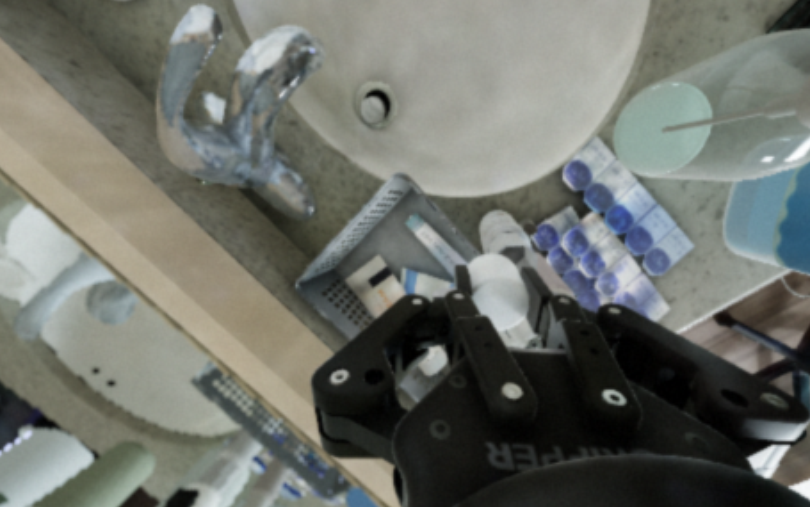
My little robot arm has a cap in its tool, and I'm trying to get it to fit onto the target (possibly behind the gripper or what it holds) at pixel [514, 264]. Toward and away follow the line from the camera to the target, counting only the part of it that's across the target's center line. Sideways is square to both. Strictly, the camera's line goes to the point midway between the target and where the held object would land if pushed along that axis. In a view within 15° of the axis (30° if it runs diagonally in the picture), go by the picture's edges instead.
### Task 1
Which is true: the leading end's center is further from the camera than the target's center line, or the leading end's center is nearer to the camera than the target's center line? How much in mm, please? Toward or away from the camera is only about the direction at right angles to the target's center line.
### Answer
1.8 mm further
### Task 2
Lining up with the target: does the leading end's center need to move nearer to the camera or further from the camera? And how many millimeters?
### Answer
1.8 mm nearer
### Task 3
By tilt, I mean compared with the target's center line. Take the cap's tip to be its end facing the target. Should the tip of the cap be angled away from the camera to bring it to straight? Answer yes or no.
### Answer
yes
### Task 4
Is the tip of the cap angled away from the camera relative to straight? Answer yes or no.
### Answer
no
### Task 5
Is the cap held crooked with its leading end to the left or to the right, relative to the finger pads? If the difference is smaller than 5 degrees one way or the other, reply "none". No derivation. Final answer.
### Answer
none
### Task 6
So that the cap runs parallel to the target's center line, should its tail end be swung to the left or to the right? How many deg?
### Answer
1.4 degrees left
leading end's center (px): (490, 277)
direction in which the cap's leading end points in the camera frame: [0.07, -0.36, 0.93]
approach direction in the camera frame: [0.12, -0.29, 0.95]
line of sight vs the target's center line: 20.9 degrees
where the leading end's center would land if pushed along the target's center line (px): (489, 275)
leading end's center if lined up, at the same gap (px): (516, 266)
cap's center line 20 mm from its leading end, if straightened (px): (492, 290)
